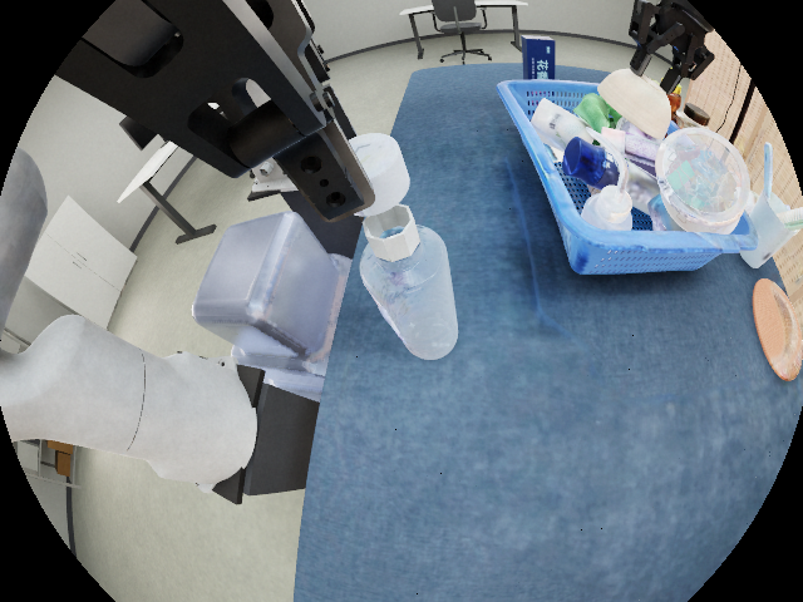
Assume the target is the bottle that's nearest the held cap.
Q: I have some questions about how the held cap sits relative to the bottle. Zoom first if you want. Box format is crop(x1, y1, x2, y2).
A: crop(320, 110, 460, 250)
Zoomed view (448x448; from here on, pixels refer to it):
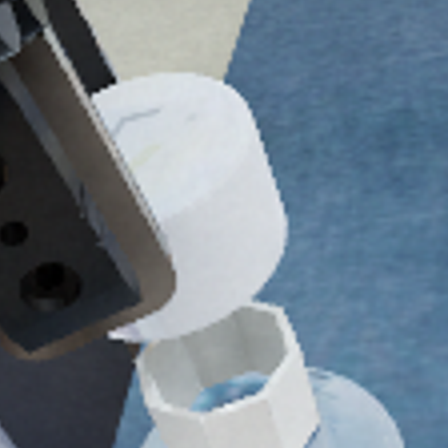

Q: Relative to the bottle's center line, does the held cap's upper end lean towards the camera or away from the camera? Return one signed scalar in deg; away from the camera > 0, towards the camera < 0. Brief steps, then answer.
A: If it were straight, the held cap would be seen about 54° from end-on
It's seen about 48° from end-on
Its upper end leans 54 - 48 = 6° towards the camera, so its bottom points away from the camera
So: -6

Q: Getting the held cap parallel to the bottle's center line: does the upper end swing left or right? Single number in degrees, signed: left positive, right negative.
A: -2

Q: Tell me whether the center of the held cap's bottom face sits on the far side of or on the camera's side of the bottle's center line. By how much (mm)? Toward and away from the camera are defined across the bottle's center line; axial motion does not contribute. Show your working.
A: Bottom at [176, 255], bottle at [215, 355]
Gap along the axis ≈ 21.0 mm
Pushed straight on, it lands at [216, 353]
Its miss has a component of 0.6 px away from the camera
Scale that way ≈ 4.22 px/mm
Offset = 0.6 / 4.22 = 0.1 mm
So: far side, 0.1 mm

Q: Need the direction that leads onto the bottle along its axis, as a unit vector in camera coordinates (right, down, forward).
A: [0.24, 0.47, 0.85]

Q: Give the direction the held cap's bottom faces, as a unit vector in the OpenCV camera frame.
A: [0.25, 0.36, 0.90]

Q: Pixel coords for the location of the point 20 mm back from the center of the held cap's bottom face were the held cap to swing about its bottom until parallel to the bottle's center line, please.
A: [130, 143]
